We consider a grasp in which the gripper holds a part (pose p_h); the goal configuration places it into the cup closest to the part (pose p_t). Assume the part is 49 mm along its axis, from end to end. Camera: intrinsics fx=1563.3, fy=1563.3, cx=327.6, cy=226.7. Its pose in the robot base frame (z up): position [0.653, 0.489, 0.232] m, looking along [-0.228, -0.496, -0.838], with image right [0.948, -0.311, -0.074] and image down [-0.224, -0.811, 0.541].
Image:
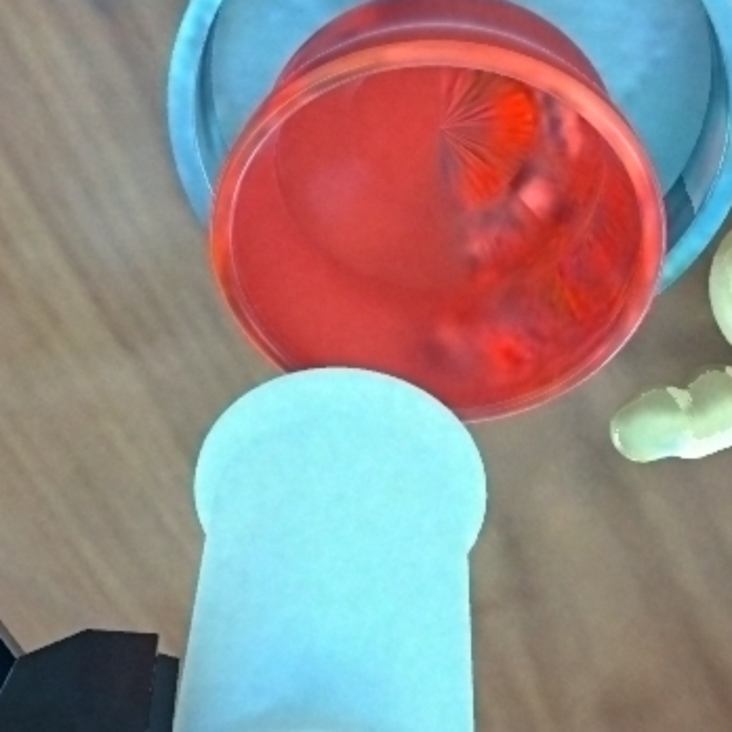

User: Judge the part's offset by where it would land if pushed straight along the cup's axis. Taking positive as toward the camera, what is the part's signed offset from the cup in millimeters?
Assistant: -17.6 mm
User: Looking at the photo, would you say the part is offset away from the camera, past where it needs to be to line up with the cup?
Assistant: Yes
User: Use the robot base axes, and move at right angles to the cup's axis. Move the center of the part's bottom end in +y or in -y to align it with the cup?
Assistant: +y
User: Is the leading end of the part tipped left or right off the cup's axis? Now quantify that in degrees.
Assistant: left, 1°
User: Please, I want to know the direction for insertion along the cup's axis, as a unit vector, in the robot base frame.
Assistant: [0.00, 0.00, -1.00]
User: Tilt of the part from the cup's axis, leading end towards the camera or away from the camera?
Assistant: away
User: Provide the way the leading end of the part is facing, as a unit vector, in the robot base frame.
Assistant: [-0.05, -0.06, -1.00]
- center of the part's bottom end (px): (340, 485)
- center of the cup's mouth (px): (435, 252)
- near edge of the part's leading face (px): (346, 364)
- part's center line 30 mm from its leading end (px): (326, 706)
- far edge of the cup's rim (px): (421, 413)
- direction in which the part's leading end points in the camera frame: [0.05, -0.48, 0.88]
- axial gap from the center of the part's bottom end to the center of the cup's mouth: 1.71 cm
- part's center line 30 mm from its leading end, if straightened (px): (316, 724)
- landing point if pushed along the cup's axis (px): (350, 380)
